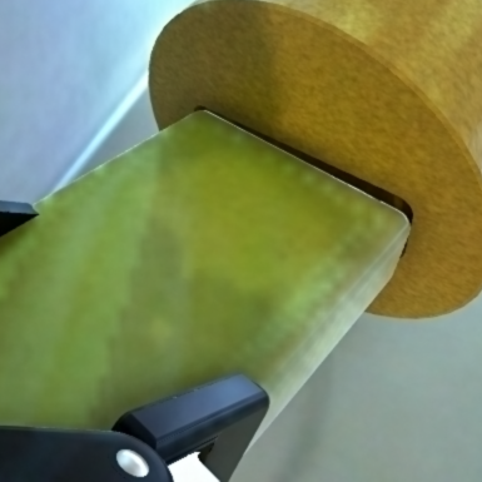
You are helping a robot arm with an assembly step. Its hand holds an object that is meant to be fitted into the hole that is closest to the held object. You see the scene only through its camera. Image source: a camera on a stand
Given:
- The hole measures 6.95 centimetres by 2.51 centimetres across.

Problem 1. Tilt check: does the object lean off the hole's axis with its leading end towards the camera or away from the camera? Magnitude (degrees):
Away, 13°

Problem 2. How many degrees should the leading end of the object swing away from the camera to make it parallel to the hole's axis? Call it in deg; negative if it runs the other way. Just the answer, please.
-13

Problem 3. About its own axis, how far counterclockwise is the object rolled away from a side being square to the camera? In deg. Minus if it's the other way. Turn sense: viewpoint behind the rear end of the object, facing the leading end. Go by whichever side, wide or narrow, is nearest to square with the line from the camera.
29

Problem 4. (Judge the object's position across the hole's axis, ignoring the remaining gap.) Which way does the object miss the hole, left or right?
right

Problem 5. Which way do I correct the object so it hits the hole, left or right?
left

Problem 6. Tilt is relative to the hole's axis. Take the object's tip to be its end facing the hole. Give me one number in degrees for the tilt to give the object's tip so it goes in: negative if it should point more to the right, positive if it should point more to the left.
+6°

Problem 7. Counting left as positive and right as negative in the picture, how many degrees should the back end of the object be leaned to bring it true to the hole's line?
-6°

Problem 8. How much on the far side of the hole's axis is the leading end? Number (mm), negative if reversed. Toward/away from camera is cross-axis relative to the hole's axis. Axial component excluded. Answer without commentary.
-2.9

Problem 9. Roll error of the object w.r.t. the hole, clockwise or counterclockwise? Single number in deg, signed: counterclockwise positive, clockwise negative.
-3

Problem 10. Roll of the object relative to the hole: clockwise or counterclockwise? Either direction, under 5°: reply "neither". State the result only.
neither

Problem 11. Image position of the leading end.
[292, 184]

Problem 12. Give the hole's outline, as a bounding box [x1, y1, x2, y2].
[192, 101, 415, 263]

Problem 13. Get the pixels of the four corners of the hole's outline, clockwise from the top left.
[192, 101], [415, 204], [402, 263], [201, 159]

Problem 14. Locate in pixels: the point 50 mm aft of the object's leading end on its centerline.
[168, 285]

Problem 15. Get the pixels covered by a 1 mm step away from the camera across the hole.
2.0

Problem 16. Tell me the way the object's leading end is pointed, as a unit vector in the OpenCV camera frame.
[0.66, -0.42, 0.62]

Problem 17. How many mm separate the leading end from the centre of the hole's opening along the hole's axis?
3.4 mm

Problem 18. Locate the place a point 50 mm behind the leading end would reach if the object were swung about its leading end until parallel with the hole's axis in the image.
[172, 318]

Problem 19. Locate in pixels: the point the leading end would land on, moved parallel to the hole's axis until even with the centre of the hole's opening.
[299, 177]
